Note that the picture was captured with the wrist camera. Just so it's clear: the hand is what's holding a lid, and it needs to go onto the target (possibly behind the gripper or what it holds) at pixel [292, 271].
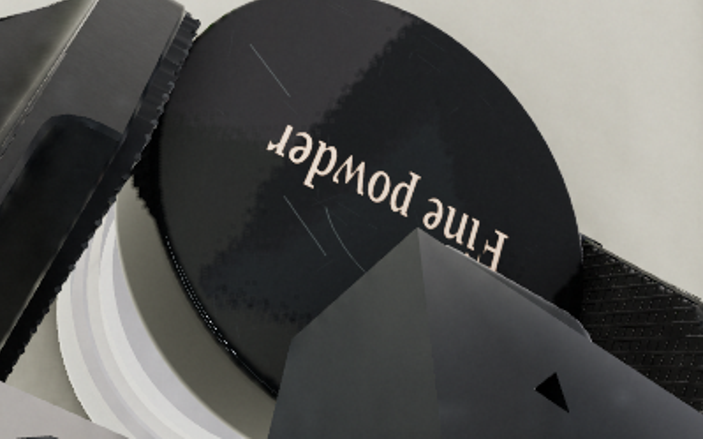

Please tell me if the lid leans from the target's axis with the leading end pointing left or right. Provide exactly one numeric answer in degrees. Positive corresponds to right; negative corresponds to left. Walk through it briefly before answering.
Leading end at x=338, y=239
10 mm back along its center line: x=384, y=203
If it were straight, that would be at x=373, y=212
The difference has a component of 11.7 px right
At about 8.83 px/mm, that's 11.7 / 8.83 = 1.3 mm
Its rear end leans asin(1.3 / 10) = 7° that way, so its leading end points left
Answer: -7
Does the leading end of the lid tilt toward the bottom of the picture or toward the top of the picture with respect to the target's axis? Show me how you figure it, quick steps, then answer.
Leading end at x=338, y=239
10 mm back along its center line: x=384, y=203
If it were straight, that would be at x=373, y=212
The difference has a component of 10.7 px toward the top of the picture
At about 9.02 px/mm, that's 10.7 / 9.02 = 1.2 mm
Its rear end leans asin(1.2 / 10) = 7° that way, so its leading end points toward the bottom of the picture
Answer: Down
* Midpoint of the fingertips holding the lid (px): x=374, y=152
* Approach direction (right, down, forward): [-0.38, 0.34, 0.86]
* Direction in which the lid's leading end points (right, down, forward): [-0.50, 0.43, 0.75]
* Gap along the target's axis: 16.0 mm
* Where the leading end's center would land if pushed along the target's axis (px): x=292, y=274
